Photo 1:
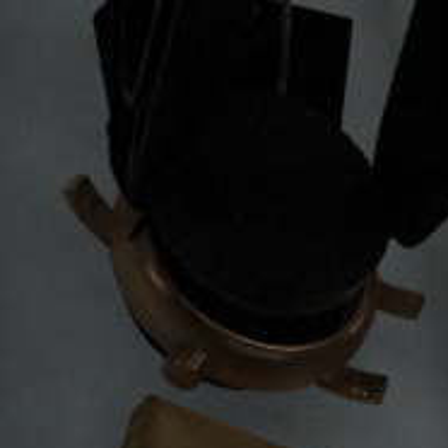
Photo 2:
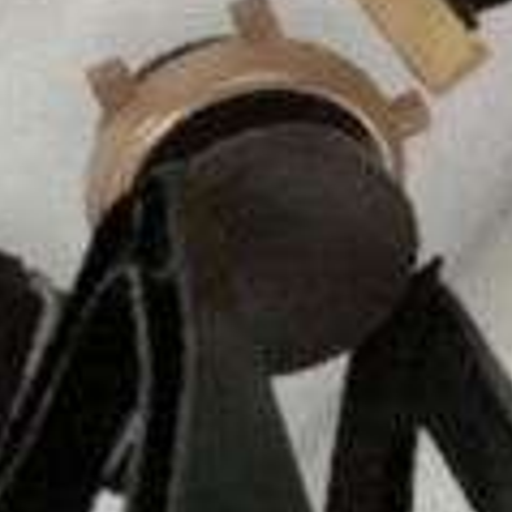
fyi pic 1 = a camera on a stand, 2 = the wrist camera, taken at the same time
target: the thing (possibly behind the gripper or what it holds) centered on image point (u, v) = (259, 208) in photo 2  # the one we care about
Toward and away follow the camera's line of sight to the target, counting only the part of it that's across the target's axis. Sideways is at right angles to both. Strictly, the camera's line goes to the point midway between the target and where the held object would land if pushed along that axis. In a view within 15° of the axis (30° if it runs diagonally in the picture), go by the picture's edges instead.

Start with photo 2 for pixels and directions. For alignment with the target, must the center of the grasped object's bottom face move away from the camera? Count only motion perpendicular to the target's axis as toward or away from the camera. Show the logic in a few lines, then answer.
Photo 2: leading end at [271, 240], target at [259, 208]
Photo 1: leading end at [260, 214], target at [261, 240]
Let g be the gap along the axis, d the offset away from photo 2's camera, and s the offset to the right in photo 2
s ≈ -0.3 mm
In photo 2 it looks 4.3 mm out along the axis: 0.61 g + 0.79 d = 4.3
In photo 1 it looks -2.3 mm across the axis (right is positive): -1.0 d + 0.07 s = -2.3
Solving: g = 4.1 mm, d = 2.3 mm
Answer: no
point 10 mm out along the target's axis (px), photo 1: [292, 199]
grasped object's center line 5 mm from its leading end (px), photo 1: [275, 192]
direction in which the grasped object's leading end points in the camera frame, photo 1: [-0.41, 0.47, 0.78]
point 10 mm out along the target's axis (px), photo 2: [281, 254]
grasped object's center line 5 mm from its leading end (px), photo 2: [282, 263]
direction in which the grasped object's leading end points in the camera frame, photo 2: [-0.30, -0.54, 0.79]
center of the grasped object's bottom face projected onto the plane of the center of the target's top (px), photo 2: [263, 222]
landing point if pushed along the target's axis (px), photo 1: [249, 230]
